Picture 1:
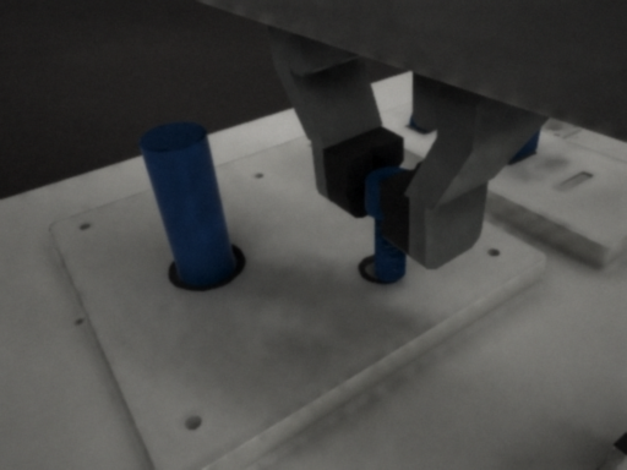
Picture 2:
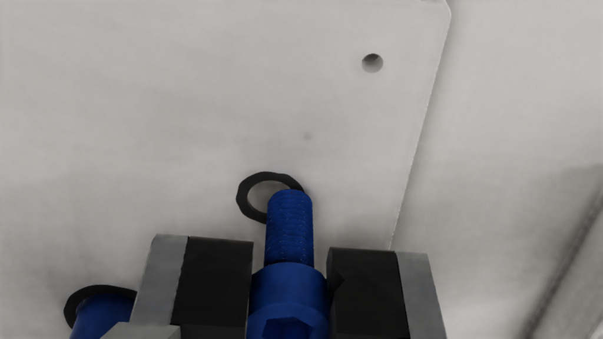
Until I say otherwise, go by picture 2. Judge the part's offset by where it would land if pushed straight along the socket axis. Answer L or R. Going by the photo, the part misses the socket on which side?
R
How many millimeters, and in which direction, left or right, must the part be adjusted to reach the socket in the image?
3.5 mm, left
